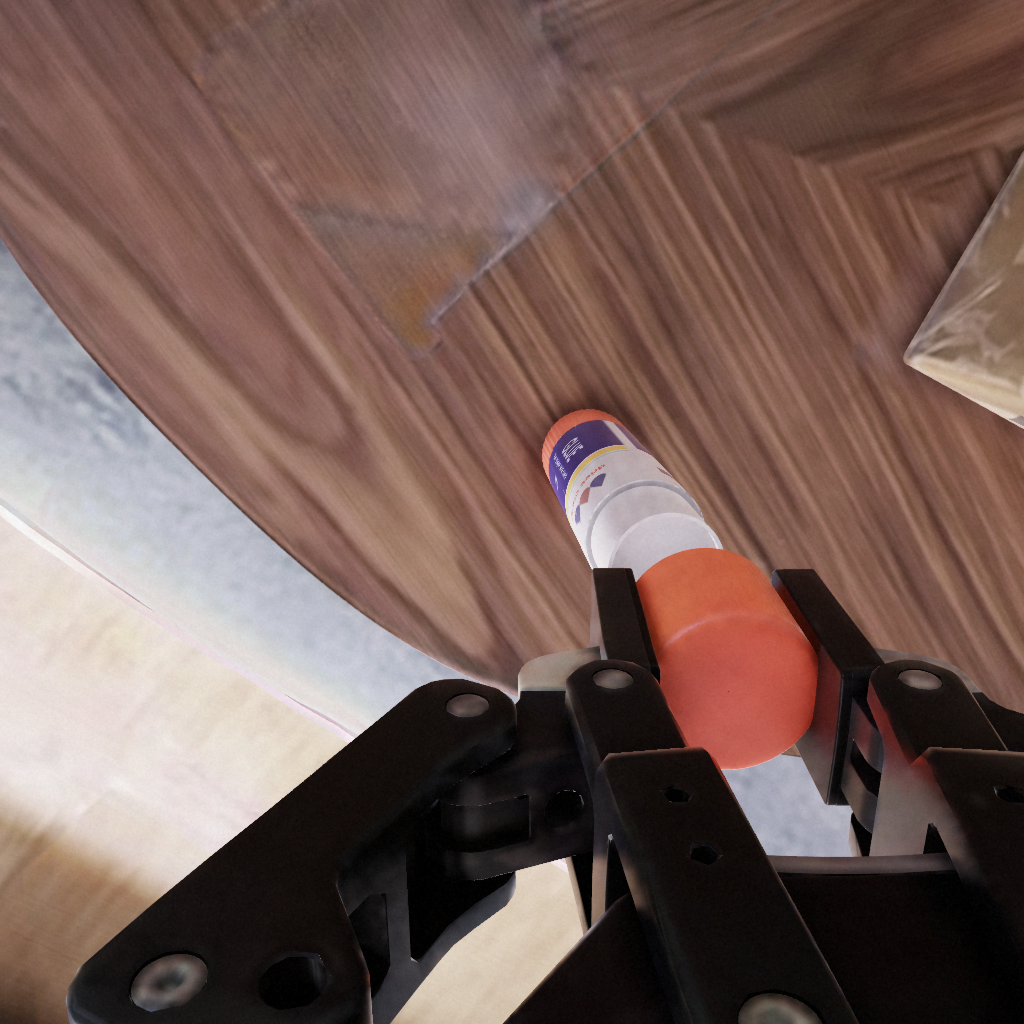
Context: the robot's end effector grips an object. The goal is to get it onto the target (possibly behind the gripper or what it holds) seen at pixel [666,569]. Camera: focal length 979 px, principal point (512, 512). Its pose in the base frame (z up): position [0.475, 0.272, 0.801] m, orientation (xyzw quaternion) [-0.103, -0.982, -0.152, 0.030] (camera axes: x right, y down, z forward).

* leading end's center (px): (700, 620)
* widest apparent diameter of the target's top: 121 px
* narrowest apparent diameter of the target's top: 109 px
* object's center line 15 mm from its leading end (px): (718, 661)
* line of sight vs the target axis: 25 degrees
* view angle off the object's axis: 27 degrees
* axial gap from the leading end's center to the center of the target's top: 27.9 mm
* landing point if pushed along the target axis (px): (661, 564)
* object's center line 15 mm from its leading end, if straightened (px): (726, 659)
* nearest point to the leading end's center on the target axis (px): (706, 627)
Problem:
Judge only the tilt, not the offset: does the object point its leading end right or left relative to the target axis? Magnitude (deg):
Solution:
4 degrees right
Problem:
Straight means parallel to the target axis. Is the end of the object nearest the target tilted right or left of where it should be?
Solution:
right
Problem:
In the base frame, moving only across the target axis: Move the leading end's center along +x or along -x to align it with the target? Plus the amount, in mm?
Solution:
0.9 mm -x
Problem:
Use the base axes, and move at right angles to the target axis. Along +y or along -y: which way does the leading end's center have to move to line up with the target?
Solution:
+y
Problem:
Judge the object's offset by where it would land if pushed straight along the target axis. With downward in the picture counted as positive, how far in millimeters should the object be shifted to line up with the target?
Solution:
+1.2 mm
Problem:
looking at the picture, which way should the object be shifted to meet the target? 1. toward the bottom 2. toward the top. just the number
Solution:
1
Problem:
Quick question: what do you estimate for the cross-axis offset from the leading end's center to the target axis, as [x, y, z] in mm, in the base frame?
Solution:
[-0.9, 1.4, 0.0]
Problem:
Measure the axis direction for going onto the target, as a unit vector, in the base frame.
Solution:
[0.00, 0.00, -1.00]
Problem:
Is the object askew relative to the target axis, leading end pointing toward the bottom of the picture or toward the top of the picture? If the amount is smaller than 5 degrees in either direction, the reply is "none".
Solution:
none
